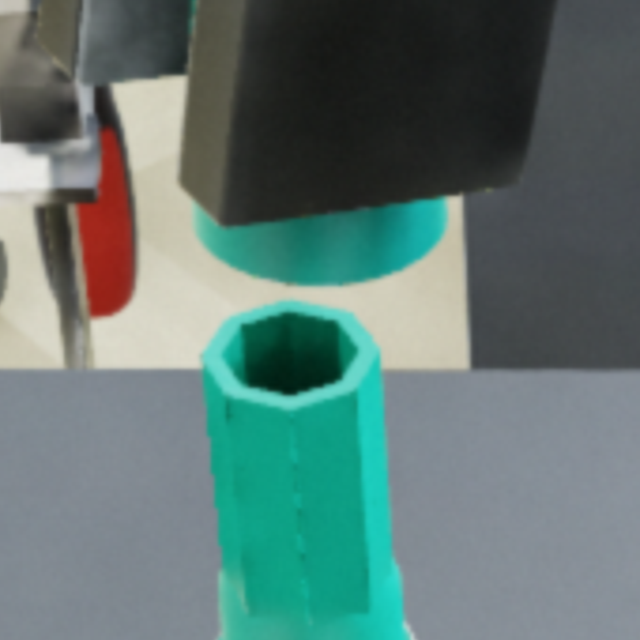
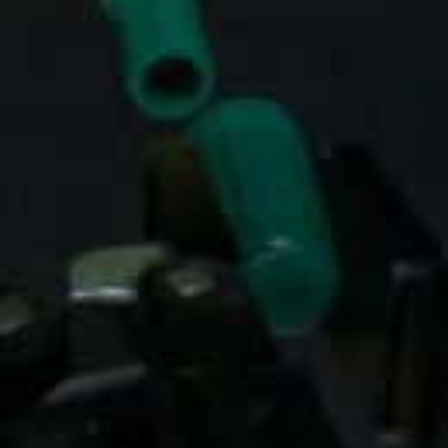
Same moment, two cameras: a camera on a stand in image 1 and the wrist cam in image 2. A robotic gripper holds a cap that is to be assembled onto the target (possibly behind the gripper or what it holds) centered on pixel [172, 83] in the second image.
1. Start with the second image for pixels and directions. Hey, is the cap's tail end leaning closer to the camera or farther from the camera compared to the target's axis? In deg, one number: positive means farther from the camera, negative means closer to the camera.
-4
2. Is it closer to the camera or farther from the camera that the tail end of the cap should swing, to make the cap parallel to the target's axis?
farther
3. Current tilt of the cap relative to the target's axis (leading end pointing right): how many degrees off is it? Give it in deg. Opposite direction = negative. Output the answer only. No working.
0
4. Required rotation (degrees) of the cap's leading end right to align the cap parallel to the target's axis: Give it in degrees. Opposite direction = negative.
0
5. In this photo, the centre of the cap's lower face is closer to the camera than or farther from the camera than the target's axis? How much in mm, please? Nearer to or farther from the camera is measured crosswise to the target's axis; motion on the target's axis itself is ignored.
farther, 2.9 mm
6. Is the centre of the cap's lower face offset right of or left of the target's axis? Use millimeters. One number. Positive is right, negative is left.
6.9
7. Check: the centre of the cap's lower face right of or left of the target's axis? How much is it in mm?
right, 6.9 mm
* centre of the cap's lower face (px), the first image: [316, 218]
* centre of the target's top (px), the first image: [289, 353]
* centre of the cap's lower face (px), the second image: [239, 151]
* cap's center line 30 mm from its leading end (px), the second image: [277, 279]
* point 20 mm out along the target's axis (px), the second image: [189, 159]
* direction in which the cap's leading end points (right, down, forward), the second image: [0.02, -0.47, 0.88]
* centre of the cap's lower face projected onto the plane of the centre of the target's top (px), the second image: [220, 87]
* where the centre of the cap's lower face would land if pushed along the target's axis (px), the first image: [330, 412]
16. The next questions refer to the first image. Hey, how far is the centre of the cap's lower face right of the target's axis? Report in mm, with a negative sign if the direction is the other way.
2.6
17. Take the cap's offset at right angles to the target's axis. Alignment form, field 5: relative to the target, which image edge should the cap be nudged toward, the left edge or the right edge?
Left edge
